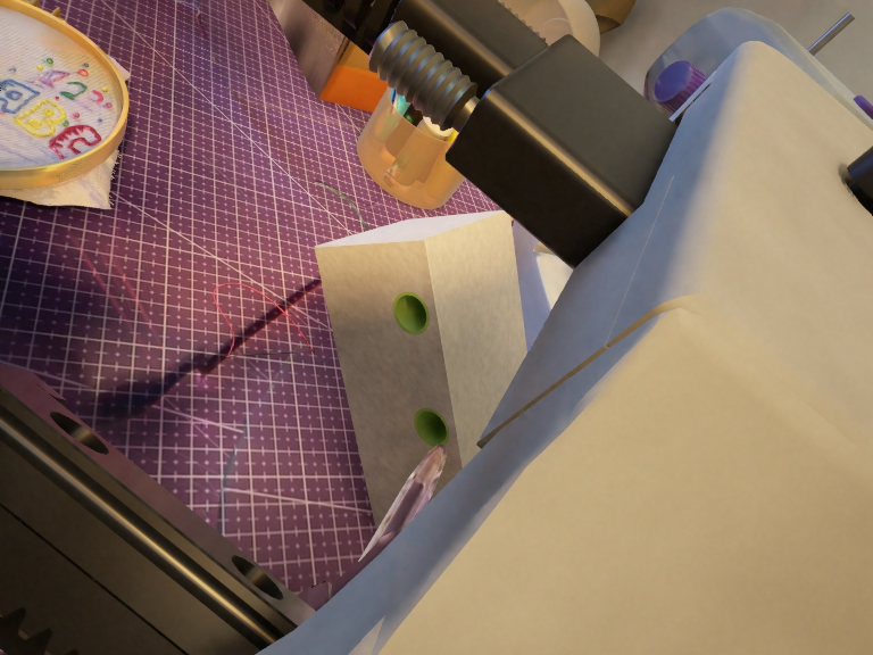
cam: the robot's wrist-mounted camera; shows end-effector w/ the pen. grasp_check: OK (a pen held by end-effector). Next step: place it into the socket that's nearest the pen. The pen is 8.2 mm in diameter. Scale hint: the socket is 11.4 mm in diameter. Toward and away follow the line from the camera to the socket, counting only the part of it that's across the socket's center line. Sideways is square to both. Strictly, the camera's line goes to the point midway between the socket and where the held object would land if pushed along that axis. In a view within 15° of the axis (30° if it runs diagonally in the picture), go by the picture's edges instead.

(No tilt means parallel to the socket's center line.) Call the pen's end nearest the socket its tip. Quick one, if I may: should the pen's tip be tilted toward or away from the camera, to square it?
Toward
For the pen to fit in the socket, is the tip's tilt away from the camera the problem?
Yes
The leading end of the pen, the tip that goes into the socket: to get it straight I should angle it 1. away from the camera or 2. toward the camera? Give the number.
2
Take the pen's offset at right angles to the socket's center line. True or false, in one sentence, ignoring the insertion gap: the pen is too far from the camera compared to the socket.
False, it is not too far from the camera.
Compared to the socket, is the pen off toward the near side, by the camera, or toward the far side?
Toward the near side, 2.2 mm.
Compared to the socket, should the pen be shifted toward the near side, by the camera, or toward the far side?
Toward the far side, 2.2 mm.
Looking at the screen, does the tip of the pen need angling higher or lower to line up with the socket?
Lower
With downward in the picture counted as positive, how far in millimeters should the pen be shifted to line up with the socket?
-6.7 mm
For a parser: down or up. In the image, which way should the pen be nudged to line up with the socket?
up
